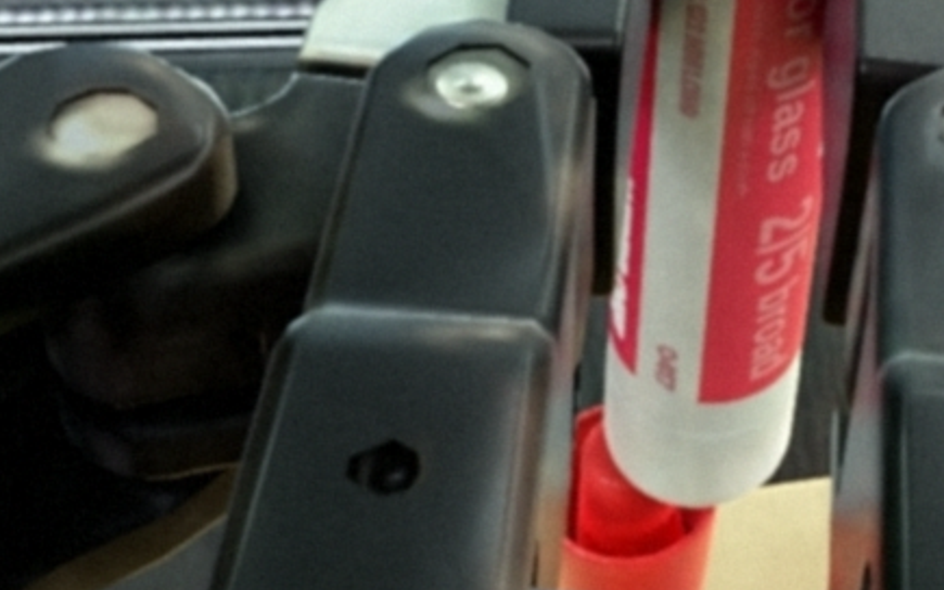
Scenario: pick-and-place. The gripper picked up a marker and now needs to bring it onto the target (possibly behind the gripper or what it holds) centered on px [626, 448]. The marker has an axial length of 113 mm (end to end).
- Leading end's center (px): (696, 429)
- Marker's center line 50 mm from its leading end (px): (729, 82)
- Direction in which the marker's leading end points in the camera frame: [-0.10, 0.71, 0.69]
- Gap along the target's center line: 1.6 mm
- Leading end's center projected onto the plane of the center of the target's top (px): (696, 439)
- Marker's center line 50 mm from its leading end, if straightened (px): (697, 73)
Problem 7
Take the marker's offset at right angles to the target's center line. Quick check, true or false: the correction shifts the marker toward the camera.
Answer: True
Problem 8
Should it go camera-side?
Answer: Yes.
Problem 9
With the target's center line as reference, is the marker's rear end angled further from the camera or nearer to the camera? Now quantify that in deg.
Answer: Nearer, 1°
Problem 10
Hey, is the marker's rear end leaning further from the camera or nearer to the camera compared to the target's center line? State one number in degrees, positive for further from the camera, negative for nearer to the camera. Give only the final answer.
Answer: -1
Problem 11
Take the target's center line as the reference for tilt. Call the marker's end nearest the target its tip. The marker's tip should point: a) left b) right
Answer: b
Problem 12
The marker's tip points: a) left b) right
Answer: a
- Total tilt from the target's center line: 3°
